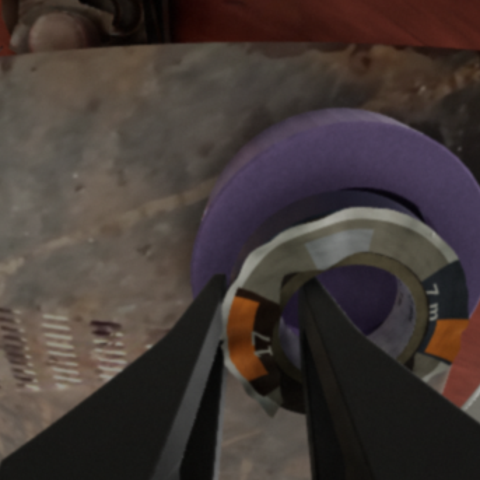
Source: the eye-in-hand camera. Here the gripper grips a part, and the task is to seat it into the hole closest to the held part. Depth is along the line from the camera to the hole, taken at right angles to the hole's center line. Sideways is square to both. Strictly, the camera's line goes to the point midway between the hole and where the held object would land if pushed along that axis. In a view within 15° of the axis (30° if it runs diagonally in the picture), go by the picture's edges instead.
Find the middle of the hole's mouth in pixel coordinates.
(351, 281)
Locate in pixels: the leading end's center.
(338, 295)
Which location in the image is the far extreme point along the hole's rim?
(374, 350)
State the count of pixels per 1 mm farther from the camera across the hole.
2.6
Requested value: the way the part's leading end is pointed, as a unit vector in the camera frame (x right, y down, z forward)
[0.05, -0.15, 0.99]
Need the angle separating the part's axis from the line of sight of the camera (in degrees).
29
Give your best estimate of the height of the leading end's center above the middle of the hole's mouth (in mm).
15.6
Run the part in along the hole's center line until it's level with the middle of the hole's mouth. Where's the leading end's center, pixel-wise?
(330, 269)
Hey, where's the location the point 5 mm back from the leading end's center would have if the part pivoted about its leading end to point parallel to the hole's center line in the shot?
(341, 305)
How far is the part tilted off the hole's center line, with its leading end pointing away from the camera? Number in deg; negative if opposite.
+4
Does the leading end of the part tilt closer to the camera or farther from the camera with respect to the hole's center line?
Farther
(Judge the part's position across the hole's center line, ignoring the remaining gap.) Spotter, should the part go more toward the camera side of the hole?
No
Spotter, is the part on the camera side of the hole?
Yes
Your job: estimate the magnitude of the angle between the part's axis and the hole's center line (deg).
4
